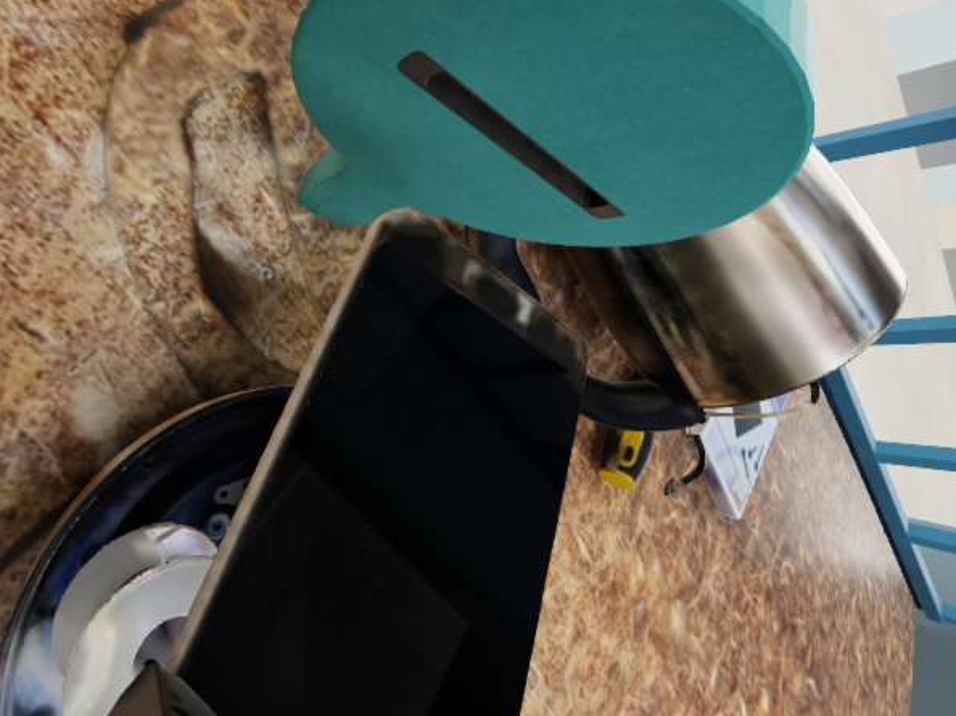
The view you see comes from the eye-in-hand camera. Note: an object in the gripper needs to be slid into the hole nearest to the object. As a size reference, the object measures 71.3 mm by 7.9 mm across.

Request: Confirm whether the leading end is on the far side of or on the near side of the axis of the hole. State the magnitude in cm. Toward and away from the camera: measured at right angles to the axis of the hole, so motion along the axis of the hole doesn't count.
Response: Near side, 0.54 cm
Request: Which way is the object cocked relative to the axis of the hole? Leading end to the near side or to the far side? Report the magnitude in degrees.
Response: Far side, 10 degrees
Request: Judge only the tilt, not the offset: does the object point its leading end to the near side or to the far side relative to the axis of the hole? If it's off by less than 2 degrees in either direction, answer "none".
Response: Far side
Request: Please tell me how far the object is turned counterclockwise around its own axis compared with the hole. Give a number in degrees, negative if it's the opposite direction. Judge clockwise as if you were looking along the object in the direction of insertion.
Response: 3
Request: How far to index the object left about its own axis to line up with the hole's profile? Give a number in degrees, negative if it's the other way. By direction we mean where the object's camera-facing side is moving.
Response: -3
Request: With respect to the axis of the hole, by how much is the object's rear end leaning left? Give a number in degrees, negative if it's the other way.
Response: 4
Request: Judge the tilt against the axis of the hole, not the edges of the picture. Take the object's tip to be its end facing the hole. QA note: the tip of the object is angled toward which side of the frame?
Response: Right
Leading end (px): (497, 278)
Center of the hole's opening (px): (525, 151)
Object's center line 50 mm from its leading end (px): (433, 486)
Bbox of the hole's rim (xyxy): [425, 72, 605, 207]
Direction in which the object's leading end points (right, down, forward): [0.31, -0.82, 0.48]
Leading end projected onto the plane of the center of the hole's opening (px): (529, 141)
